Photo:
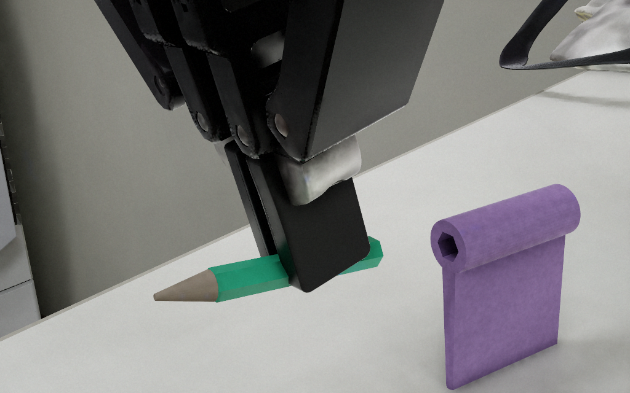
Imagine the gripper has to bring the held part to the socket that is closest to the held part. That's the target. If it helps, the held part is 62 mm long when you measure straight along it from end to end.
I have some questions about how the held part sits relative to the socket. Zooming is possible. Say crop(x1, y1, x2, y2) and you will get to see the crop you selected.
crop(360, 140, 510, 290)
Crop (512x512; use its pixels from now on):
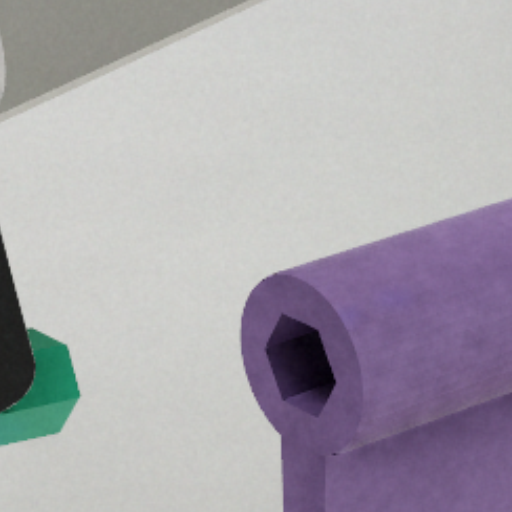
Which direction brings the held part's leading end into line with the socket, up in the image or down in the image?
Down
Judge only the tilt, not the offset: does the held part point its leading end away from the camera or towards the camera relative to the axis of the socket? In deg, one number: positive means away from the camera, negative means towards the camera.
5
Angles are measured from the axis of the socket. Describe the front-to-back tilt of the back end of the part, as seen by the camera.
Leaning toward the camera
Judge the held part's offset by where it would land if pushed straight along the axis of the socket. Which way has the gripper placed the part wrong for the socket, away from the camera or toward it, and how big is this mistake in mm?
Toward the camera, 6.1 mm.
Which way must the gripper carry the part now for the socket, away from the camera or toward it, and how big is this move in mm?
Away from the camera, 6.1 mm.
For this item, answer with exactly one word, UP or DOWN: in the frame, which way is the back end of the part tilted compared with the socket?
UP
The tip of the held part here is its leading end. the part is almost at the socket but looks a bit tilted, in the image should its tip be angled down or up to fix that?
its tip should be angled up.
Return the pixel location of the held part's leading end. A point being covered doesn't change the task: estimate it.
(50, 379)
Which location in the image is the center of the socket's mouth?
(299, 365)
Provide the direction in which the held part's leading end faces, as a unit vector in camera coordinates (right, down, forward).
[0.83, -0.13, 0.54]
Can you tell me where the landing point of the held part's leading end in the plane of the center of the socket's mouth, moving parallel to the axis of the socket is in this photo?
(321, 291)
